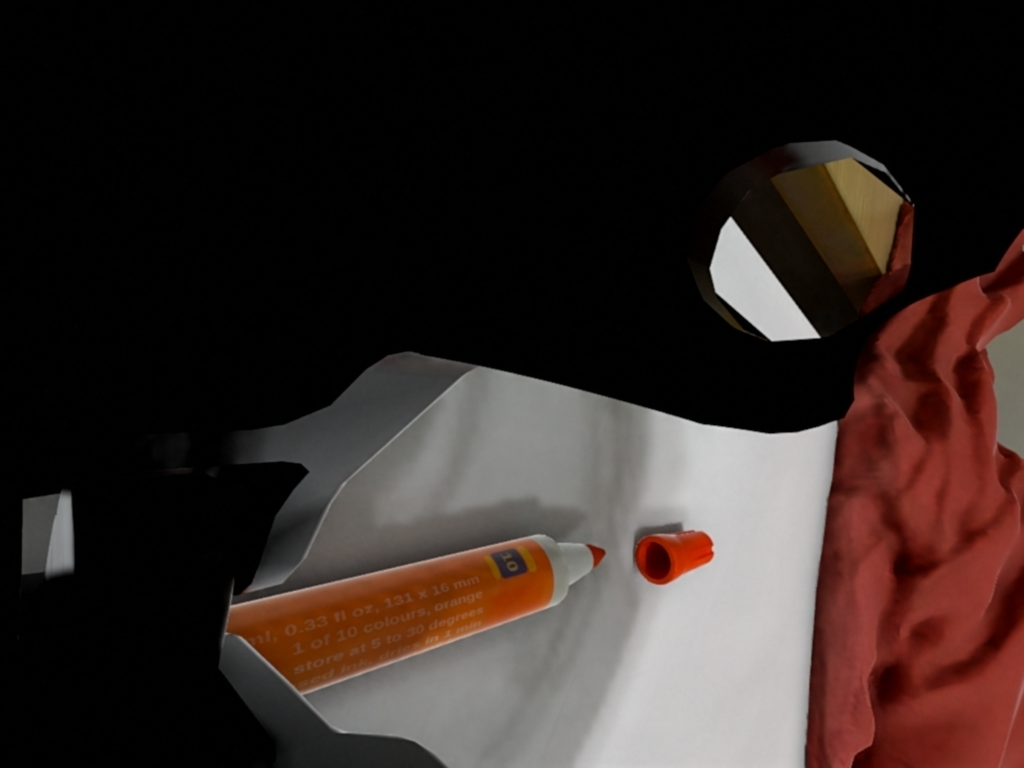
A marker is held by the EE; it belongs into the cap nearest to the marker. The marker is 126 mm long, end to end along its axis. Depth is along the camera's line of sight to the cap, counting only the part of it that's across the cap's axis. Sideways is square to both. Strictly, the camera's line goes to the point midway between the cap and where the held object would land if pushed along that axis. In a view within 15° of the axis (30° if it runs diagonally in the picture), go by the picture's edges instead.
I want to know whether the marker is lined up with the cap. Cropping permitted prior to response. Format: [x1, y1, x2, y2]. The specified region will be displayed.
[500, 440, 750, 690]
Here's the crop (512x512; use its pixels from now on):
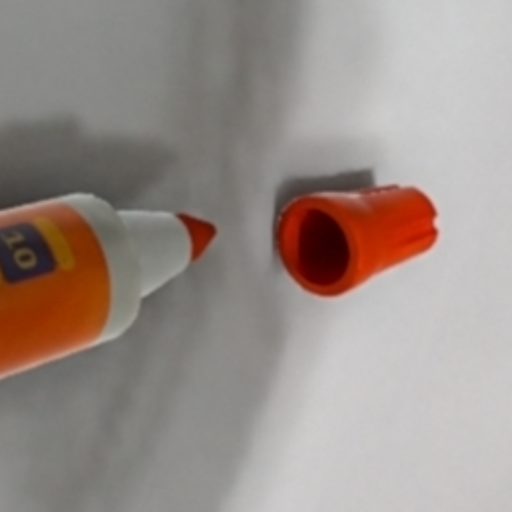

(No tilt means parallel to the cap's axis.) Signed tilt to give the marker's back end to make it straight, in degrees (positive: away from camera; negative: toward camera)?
-3°

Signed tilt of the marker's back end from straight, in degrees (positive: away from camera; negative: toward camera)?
+3°

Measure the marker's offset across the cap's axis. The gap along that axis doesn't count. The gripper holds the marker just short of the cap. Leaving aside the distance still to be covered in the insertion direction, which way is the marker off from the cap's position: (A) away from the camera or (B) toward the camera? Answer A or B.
B

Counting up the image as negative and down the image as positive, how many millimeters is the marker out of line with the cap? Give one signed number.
-5.8 mm

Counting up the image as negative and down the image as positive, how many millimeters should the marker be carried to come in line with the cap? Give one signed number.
+5.8 mm

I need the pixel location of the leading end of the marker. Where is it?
x=214, y=229

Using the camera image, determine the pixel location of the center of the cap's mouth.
x=316, y=246

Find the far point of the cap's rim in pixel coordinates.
x=287, y=254

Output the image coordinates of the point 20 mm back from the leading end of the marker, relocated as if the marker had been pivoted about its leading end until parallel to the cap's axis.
x=108, y=256

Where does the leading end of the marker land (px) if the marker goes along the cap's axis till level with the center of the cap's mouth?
x=331, y=198

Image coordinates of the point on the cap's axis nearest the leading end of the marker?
x=198, y=283
